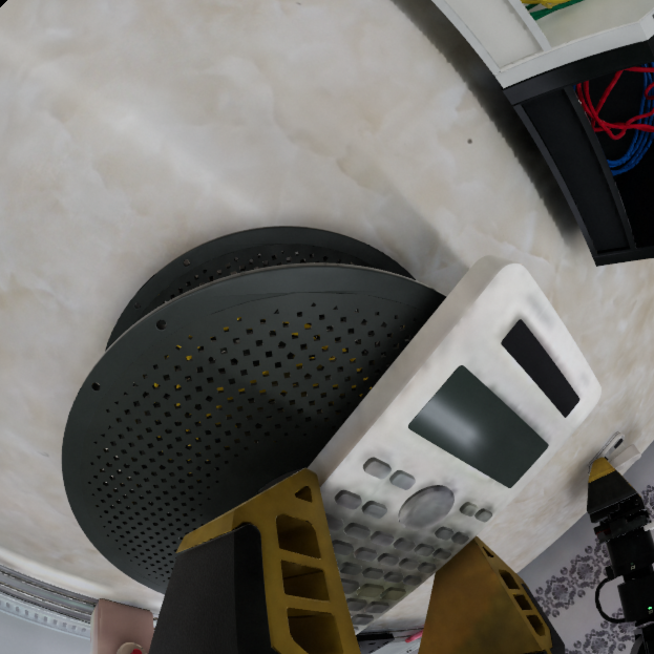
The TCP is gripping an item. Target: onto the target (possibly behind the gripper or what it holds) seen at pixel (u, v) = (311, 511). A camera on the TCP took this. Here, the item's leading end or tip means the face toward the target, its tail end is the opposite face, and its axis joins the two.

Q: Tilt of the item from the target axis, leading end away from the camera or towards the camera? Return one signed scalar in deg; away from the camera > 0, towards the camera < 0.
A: 6

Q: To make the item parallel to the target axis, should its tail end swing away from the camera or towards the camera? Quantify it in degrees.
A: 6° away

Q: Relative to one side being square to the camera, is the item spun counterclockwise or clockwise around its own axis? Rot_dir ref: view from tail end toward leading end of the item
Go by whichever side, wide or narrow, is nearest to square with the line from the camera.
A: Counterclockwise

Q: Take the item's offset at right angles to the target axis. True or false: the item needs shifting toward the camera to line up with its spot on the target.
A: False

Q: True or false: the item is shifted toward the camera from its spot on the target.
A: True

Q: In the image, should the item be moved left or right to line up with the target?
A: Left
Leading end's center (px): (397, 499)
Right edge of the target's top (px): (515, 423)
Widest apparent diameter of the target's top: 460 px
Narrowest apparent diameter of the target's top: 335 px
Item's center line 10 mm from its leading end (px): (408, 519)
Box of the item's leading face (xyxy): [198, 243, 585, 620]
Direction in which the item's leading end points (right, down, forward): [-0.35, -0.44, 0.83]

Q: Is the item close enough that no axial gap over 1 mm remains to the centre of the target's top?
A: No
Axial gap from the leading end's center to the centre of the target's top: 20.1 mm
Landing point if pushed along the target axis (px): (376, 461)
